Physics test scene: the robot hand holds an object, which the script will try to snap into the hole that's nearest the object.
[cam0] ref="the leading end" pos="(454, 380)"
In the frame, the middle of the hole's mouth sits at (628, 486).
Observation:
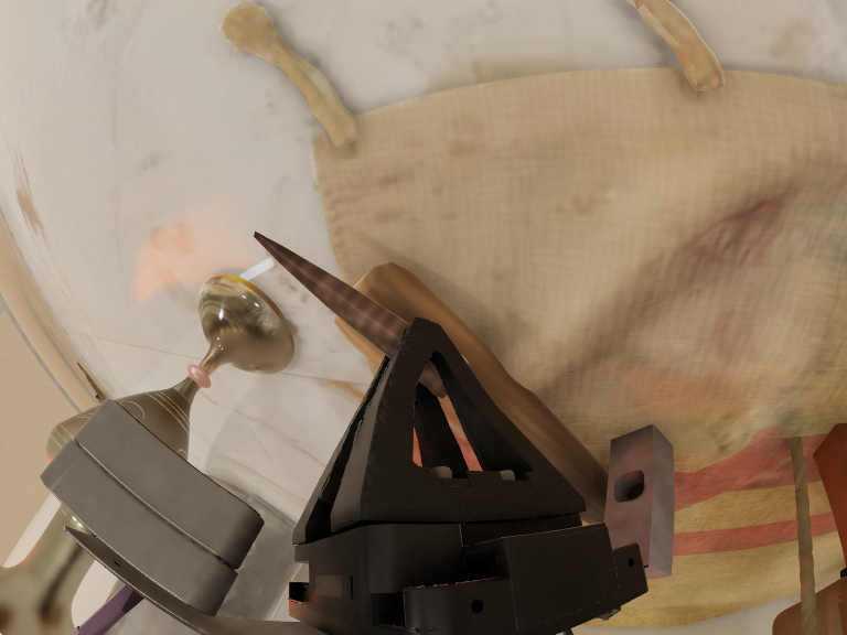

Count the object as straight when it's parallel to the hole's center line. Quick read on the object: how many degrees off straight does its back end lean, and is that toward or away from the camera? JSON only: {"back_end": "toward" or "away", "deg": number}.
{"back_end": "away", "deg": 10}

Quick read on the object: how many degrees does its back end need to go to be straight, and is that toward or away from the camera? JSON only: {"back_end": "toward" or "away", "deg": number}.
{"back_end": "toward", "deg": 10}
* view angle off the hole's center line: 39 deg
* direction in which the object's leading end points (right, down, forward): [0.81, 0.58, 0.02]
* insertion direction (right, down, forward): [0.76, 0.62, 0.19]
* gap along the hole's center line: 118.8 mm
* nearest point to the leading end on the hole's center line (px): (471, 358)
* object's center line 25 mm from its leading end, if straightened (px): (404, 340)
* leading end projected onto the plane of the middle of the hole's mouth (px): (616, 502)
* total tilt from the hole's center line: 10 deg
